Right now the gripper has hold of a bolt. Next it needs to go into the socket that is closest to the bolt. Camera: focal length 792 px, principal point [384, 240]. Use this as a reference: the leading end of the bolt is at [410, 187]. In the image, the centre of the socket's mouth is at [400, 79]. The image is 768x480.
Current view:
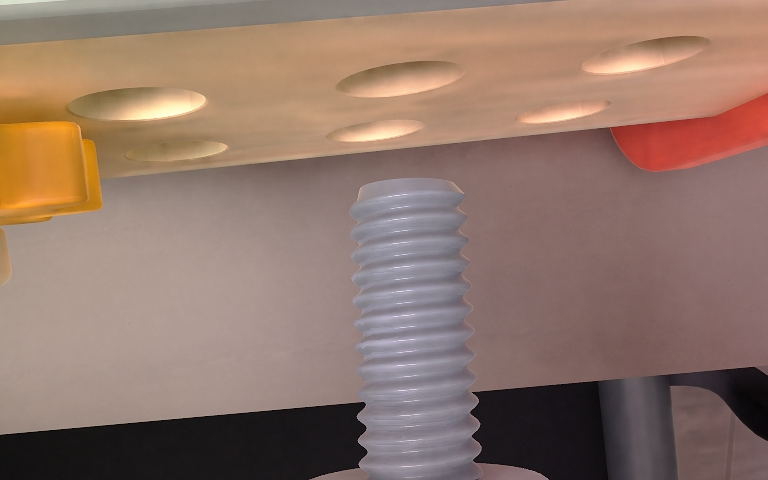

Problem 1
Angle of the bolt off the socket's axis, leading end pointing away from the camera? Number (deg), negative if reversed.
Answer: 4
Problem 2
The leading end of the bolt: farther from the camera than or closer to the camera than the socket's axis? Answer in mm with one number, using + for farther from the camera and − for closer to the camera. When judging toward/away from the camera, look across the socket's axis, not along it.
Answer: -0.3
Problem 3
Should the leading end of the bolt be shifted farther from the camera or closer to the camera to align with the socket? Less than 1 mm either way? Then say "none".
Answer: none
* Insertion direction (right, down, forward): [-0.12, -0.99, 0.06]
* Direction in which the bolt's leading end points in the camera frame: [-0.04, -0.99, 0.13]
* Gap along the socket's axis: 14.7 mm
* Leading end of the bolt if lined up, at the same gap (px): [414, 186]
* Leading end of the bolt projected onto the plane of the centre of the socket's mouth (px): [396, 79]
